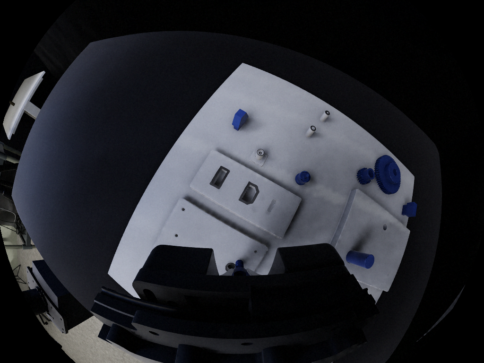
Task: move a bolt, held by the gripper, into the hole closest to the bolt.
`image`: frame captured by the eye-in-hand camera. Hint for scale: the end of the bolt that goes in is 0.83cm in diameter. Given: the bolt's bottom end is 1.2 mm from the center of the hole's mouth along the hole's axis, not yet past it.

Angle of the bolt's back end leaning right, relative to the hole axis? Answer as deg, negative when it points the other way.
0.0

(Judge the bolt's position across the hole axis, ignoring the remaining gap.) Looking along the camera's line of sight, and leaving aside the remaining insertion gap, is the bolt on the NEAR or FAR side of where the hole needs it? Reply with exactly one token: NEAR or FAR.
NEAR

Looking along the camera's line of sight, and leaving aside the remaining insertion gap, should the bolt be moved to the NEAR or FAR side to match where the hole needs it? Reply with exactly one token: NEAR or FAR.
FAR

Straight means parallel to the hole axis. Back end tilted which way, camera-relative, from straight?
Away from the camera.

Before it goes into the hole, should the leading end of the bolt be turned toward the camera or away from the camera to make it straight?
away
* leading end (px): (239, 262)
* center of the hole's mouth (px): (231, 268)
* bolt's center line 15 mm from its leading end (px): (239, 269)
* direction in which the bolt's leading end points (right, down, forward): [-0.03, -0.01, 1.00]
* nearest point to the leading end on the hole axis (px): (231, 268)
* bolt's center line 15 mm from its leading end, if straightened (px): (239, 266)
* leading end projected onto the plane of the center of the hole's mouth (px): (239, 262)
